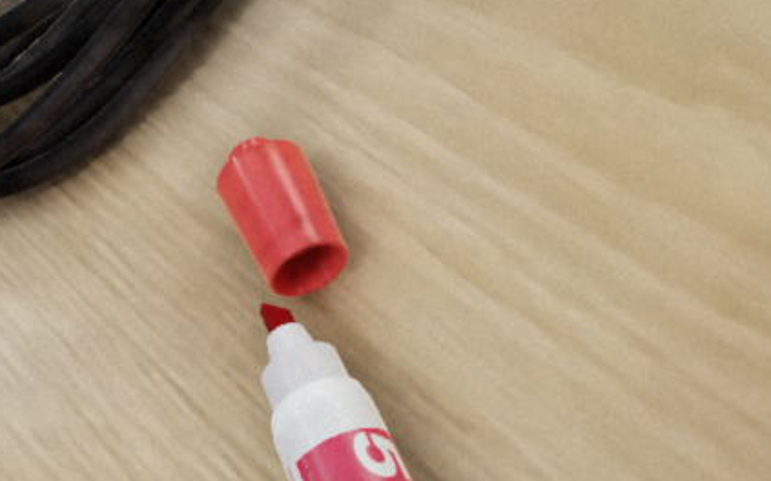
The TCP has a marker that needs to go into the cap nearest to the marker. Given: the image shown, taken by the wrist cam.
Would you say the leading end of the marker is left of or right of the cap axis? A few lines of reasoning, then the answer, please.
Leading end at [267, 306], cap at [309, 270]
Gap along the axis ≈ 6.4 mm
Pushed straight in, it lands at [253, 276]
Its miss has a component of 52.6 px left
Scale that way ≈ 5.85 px/mm
Offset = 52.6 / 5.85 = 9.0 mm
Final answer: left
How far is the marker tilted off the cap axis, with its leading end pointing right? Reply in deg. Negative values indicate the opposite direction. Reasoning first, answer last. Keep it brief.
Leading end at [267, 306]
30 mm back along its center line: [334, 457]
If it were straight, that would be at [338, 460]
The difference has a component of 2.1 px left
At about 6.68 px/mm, that's 2.1 / 6.68 = 0.3 mm
Its tail end leans asin(0.3 / 30) = 1° that way, so its leading end points right
Final answer: +1
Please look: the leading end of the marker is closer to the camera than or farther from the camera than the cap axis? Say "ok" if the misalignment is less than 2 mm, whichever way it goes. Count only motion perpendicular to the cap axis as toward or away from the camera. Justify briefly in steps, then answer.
Leading end at [267, 306], cap at [309, 270]
Gap along the axis ≈ 6.4 mm
Pushed straight in, it lands at [253, 276]
Its miss has a component of 18.1 px closer to the camera
Scale that way ≈ 3.12 px/mm
Offset = 18.1 / 3.12 = 5.8 mm
Final answer: closer
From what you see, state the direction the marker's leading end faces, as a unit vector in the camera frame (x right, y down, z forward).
[-0.38, -0.71, 0.59]
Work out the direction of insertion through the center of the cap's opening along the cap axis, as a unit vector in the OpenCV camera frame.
[-0.40, -0.74, 0.55]
